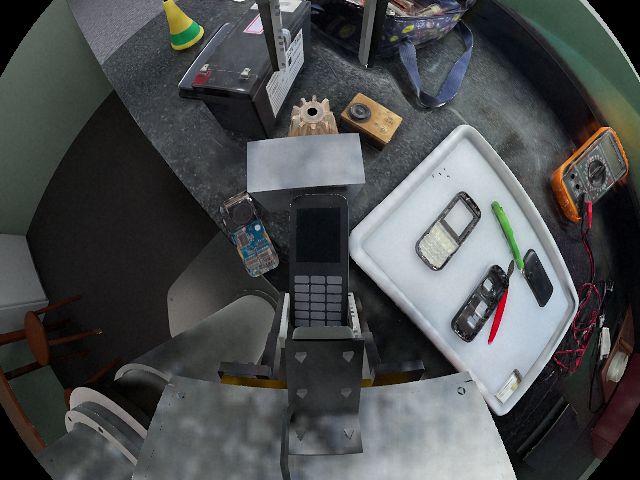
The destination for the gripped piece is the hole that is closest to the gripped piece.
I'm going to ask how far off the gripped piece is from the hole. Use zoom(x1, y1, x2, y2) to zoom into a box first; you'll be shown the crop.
zoom(210, 140, 410, 340)
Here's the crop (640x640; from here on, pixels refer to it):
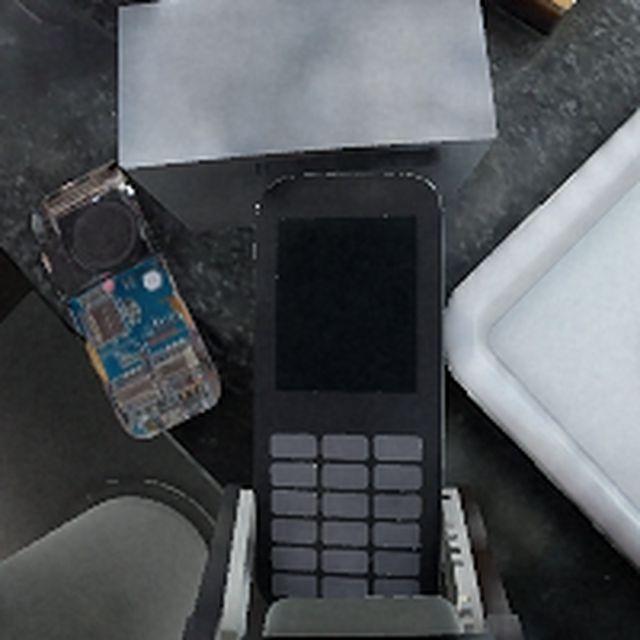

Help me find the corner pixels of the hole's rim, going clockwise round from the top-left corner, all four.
[252, 161], [451, 147], [442, 164], [259, 178]

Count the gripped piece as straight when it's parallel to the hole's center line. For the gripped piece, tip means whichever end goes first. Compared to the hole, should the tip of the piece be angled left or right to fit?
Left.

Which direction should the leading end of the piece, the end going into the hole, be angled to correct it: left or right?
left

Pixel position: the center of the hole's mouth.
[351, 162]

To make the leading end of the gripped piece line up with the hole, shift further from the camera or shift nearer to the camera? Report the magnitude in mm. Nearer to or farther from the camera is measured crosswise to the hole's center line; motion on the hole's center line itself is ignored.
Can't tell exactly from this view: probably between 4.0 mm nearer and 10.0 mm further. I'd look again from closer, or from another side.

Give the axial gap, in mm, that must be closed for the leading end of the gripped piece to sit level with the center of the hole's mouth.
5.0 mm

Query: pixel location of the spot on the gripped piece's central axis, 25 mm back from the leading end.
[350, 283]

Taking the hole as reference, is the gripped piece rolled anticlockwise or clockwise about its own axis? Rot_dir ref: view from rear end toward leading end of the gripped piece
Anticlockwise

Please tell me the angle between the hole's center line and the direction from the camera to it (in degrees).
76

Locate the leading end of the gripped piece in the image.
[350, 178]

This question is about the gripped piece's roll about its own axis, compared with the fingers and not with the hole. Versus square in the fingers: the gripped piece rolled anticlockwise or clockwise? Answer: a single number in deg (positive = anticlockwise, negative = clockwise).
9

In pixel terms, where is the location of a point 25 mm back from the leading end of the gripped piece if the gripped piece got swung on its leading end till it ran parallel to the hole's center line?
[359, 282]

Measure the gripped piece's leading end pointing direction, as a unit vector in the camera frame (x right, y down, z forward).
[0.01, -1.00, 0.05]

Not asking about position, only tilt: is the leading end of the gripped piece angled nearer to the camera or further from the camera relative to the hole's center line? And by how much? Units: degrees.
0 degrees

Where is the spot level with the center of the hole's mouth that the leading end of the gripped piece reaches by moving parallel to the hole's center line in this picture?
[349, 158]

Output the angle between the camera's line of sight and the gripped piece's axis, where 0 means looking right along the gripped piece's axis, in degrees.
77
